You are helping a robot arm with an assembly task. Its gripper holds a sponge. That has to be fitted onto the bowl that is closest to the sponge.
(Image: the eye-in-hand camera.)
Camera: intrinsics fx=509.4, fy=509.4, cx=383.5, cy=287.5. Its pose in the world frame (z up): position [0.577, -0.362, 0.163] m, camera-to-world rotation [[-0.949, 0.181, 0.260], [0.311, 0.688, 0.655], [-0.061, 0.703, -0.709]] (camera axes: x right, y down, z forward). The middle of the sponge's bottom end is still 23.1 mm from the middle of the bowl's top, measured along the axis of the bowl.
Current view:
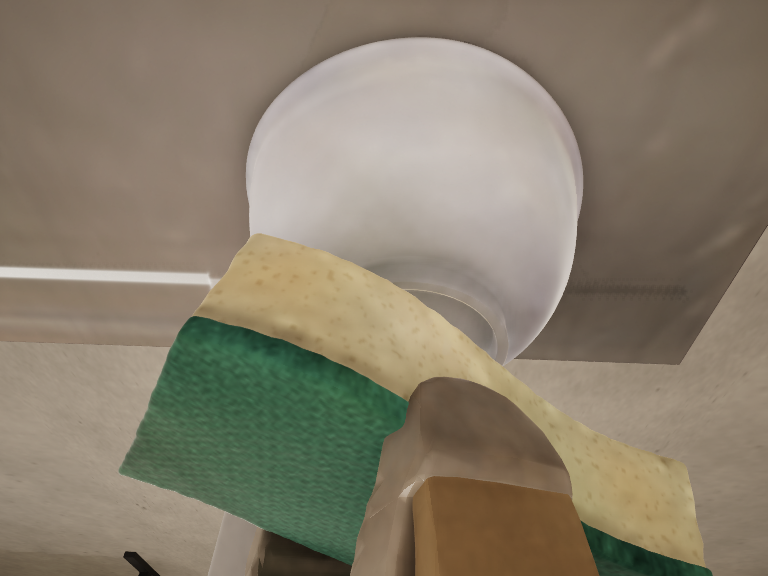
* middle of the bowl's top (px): [406, 351]
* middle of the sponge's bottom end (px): [404, 412]
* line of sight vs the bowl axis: 51.8°
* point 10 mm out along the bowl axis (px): [405, 380]
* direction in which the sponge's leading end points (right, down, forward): [0.22, -0.67, 0.71]
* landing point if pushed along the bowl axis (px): [406, 342]

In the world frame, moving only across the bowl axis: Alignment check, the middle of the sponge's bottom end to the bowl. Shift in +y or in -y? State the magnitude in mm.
+y, 4.1 mm

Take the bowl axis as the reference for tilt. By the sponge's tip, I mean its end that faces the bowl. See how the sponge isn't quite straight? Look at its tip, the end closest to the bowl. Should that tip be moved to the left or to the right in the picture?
Left

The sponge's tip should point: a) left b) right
a

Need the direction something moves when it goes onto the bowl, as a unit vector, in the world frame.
[0.00, 0.00, -1.00]

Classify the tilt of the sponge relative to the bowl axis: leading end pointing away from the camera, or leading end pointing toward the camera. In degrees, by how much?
away, 1.5°

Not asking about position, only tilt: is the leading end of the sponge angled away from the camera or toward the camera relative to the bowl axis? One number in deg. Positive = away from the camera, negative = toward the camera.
1.5

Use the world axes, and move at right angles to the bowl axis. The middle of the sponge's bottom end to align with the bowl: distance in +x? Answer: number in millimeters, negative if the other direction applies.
1.2

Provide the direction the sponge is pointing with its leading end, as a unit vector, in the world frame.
[-0.14, 0.07, -0.99]

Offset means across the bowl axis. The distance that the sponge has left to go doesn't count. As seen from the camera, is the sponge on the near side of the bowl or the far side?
near
